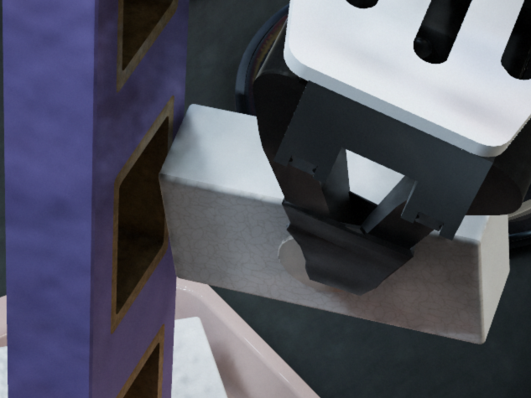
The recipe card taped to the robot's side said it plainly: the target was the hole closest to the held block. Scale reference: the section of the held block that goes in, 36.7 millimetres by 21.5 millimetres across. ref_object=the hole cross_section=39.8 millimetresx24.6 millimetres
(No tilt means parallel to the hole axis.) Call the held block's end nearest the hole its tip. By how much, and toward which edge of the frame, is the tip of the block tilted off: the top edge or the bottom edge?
7° toward the bottom edge

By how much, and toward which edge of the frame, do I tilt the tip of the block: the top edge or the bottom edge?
7° toward the top edge

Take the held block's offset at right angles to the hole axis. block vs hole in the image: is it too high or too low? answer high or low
high

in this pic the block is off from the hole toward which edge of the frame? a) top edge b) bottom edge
a

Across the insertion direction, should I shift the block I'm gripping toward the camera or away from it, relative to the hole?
I should shift it toward the camera.

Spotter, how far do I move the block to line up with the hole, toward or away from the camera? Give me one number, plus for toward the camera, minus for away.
+12 mm

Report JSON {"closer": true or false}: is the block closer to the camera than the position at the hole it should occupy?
{"closer": false}
